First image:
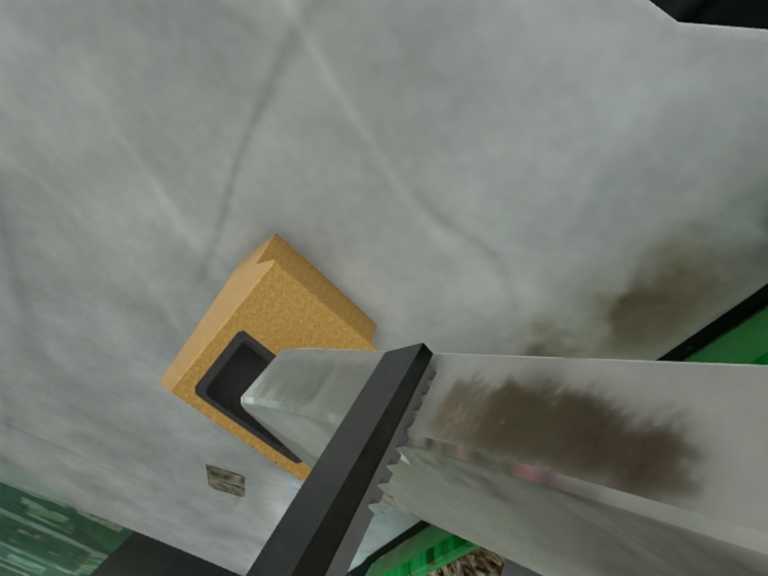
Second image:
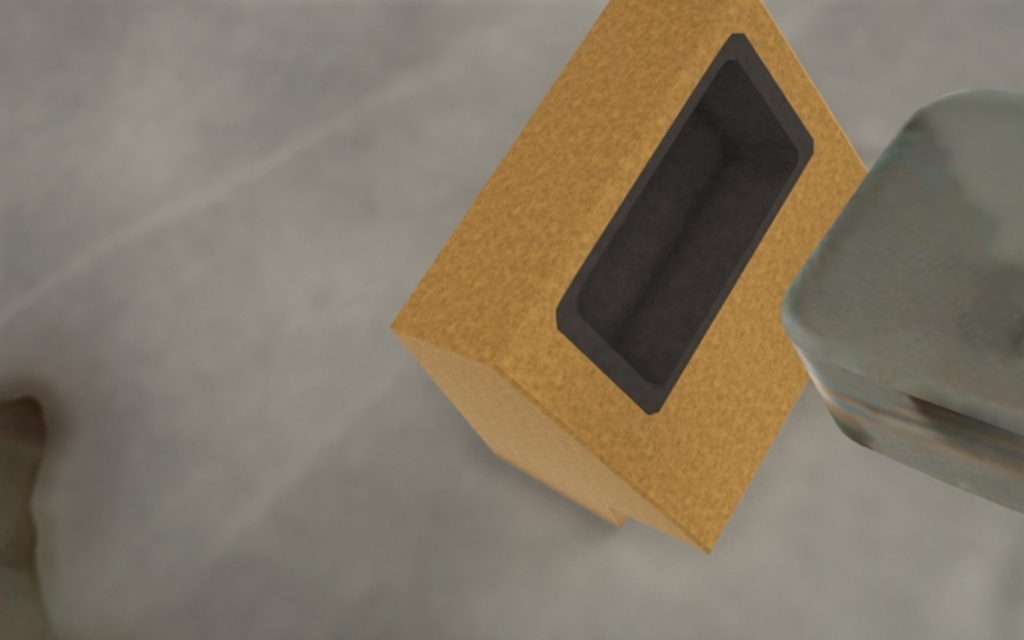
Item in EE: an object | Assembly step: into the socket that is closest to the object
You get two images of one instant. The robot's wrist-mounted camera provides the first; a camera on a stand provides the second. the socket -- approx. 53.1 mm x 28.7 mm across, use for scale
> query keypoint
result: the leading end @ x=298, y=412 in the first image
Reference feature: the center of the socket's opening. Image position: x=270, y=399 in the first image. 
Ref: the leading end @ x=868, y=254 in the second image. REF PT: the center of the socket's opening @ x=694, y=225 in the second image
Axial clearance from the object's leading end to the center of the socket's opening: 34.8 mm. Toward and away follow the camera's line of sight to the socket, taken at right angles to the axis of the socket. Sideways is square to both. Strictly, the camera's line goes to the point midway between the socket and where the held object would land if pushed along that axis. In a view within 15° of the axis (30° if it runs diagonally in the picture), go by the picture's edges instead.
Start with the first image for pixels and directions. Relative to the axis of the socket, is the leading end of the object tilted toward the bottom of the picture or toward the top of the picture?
Down
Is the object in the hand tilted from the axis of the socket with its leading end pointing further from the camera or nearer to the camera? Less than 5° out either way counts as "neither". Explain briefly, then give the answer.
If it were straight, the object would be seen about 23° from end-on
It's seen about 25° from end-on
Its tail end leans 25 - 23 = 2° further from the camera, so its leading end points nearer to the camera
So: neither
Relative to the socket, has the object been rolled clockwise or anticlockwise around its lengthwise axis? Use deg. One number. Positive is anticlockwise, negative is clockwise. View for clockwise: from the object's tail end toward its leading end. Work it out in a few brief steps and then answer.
Across its leading end, its midline runs from x=277, y=439 to x=318, y=387
Matched to the socket, that would run from x=279, y=441 to x=316, y=385
So it's rolled about 6° clockwise
So: -6
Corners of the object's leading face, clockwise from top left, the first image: x=284, y=353, x=350, y=418, x=312, y=470, x=239, y=405
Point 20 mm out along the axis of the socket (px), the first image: x=286, y=406
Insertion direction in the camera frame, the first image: [-0.50, 0.04, 0.86]
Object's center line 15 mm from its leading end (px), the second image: x=963, y=276
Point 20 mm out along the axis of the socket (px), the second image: x=787, y=241
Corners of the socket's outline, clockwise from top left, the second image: x=731, y=50, x=802, y=156, x=659, y=394, x=569, y=305
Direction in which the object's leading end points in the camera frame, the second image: [-0.64, -0.25, 0.72]
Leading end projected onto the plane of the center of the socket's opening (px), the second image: x=694, y=223
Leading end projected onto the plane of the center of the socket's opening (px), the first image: x=270, y=399
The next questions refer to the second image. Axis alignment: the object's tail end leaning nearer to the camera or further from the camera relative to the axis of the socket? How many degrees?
Further, 3°
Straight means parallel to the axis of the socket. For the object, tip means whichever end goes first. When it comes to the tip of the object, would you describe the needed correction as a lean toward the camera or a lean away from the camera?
Away
